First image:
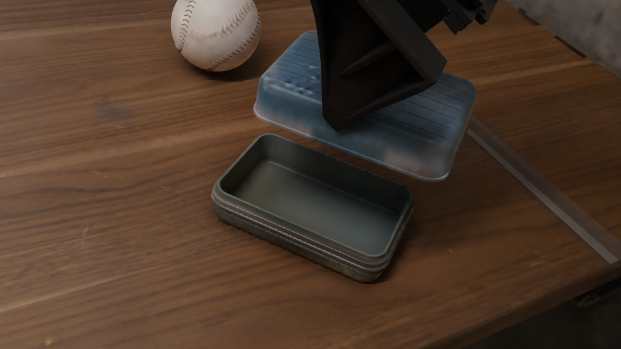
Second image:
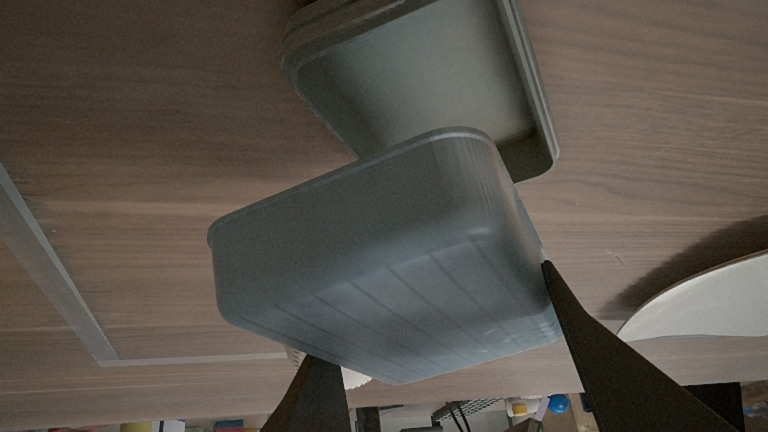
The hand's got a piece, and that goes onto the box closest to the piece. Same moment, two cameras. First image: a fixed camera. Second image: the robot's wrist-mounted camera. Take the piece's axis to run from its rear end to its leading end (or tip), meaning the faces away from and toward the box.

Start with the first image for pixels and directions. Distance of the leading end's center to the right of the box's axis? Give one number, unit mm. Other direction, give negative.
17.6

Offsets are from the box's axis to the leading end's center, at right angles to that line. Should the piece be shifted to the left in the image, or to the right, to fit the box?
It should be shifted to the left.

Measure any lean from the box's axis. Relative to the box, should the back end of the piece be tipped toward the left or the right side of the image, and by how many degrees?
Toward the right side, 2 degrees

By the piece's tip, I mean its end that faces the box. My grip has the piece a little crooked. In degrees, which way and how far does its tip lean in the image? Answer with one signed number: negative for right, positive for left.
-2°

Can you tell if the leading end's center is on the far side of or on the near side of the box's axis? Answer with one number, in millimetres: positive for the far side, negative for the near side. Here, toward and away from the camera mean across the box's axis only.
11.6

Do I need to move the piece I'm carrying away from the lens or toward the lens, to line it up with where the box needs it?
I need to move it toward the lens.

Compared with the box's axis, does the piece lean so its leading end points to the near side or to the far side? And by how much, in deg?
Far side, 3°

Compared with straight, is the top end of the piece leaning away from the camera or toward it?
Toward
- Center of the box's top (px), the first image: (317, 189)
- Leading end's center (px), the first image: (364, 113)
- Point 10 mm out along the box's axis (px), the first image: (319, 177)
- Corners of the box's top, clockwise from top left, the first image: (264, 129), (416, 189), (382, 262), (210, 188)
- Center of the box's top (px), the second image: (442, 129)
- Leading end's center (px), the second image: (412, 260)
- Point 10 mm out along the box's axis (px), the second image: (446, 150)
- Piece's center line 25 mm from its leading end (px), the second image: (428, 335)
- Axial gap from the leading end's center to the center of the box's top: 56.9 mm
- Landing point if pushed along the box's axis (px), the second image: (391, 122)
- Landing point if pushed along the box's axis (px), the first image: (346, 183)

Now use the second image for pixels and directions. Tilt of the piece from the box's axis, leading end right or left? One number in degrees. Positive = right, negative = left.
-3

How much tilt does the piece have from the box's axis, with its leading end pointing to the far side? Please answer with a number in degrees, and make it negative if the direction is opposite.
-1

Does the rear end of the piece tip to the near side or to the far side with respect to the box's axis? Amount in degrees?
Far side, 1°
